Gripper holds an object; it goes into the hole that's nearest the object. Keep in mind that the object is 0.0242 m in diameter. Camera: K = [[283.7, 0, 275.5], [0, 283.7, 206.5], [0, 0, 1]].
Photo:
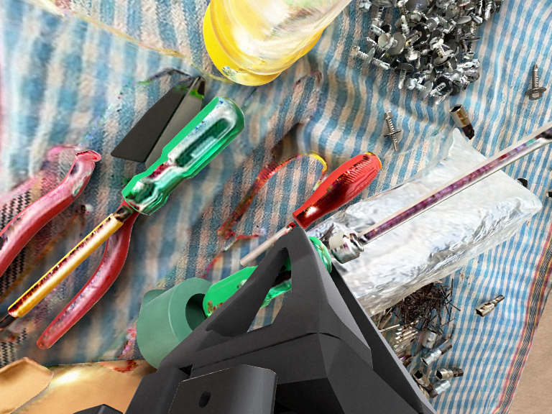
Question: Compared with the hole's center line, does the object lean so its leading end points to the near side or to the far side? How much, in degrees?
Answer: 1° to the far side
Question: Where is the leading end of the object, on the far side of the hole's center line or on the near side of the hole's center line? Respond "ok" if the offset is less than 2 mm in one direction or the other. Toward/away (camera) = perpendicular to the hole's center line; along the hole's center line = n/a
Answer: far side
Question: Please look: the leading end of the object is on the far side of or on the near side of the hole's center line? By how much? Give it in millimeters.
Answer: 5.6 mm to the far side
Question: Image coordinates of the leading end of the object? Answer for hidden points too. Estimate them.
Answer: [214, 307]
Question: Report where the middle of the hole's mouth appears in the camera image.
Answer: [203, 314]
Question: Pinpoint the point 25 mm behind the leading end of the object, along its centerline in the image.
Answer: [244, 292]
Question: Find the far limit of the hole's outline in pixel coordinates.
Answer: [217, 307]
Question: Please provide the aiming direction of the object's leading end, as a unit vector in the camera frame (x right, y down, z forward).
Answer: [-0.75, 0.50, 0.43]
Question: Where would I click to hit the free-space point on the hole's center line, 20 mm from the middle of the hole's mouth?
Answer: [227, 302]
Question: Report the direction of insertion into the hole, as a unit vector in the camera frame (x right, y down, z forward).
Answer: [-0.77, 0.49, 0.41]
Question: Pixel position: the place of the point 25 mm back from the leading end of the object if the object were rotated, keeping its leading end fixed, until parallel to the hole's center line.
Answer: [244, 292]
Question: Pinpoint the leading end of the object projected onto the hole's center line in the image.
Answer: [208, 311]
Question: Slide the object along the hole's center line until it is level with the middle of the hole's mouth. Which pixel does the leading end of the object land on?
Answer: [209, 310]
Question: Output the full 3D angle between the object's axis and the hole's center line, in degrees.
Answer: 1
